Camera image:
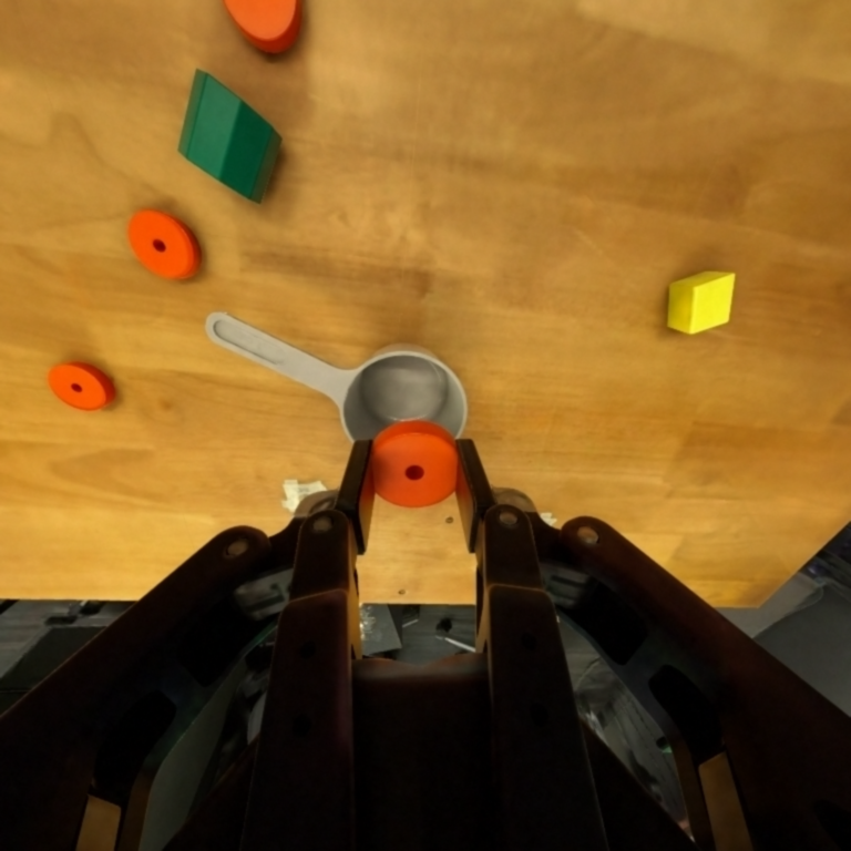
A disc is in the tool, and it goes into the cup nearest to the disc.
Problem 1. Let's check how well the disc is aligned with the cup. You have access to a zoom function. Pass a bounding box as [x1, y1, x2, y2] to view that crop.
[270, 230, 580, 540]
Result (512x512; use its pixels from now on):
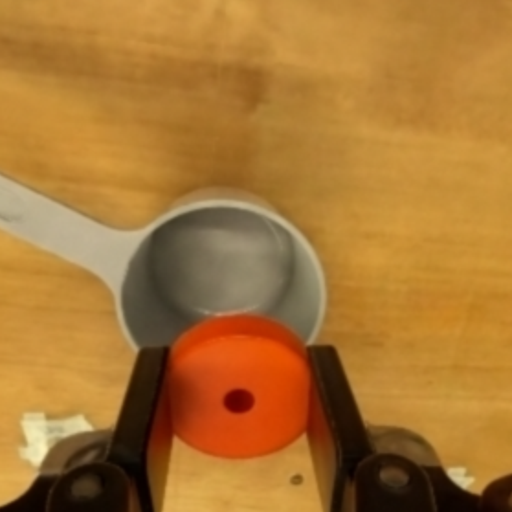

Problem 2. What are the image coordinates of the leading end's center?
(239, 377)

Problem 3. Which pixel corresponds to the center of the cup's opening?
(222, 305)

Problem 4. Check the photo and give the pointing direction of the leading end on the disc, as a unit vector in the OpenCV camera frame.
[-0.04, -0.51, 0.86]

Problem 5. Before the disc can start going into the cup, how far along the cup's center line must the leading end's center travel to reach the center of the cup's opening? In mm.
79.2 mm

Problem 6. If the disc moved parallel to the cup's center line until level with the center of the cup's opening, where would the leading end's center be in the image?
(232, 266)

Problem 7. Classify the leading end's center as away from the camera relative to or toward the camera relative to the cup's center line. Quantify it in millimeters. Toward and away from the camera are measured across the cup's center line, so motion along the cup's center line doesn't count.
17.1 mm toward

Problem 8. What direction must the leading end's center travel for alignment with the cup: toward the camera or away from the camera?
Away
